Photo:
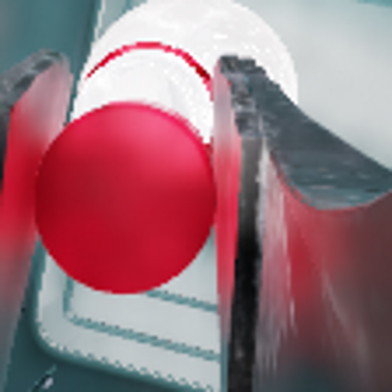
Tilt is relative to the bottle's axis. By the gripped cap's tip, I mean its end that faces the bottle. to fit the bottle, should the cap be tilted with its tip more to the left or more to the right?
right
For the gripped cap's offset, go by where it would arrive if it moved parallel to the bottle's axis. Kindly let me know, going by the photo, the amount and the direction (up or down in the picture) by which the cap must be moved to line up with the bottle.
Up, 11.1 mm
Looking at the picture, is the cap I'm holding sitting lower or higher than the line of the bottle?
lower
